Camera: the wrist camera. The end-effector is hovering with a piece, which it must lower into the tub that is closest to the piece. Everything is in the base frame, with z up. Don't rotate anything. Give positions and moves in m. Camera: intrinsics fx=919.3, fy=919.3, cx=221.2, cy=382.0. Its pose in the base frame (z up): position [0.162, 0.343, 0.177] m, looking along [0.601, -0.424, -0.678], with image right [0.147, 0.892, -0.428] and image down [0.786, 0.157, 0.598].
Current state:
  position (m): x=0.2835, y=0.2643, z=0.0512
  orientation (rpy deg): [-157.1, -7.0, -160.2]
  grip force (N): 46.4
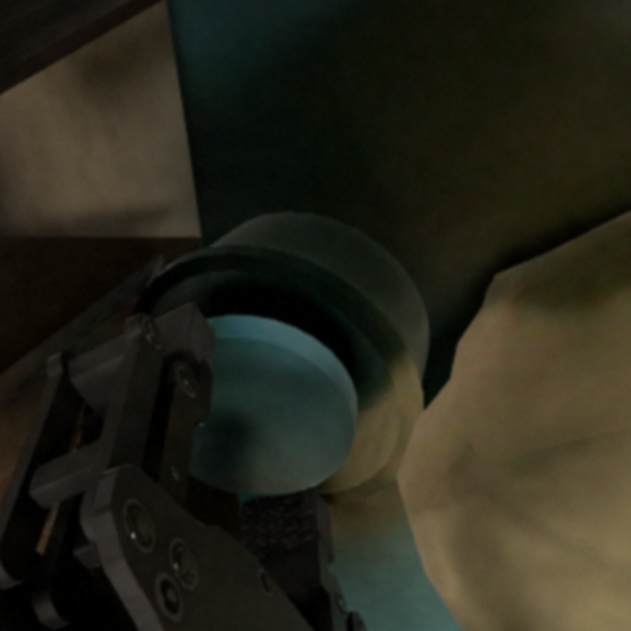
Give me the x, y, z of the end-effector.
x=0.2835, y=0.2643, z=0.0512
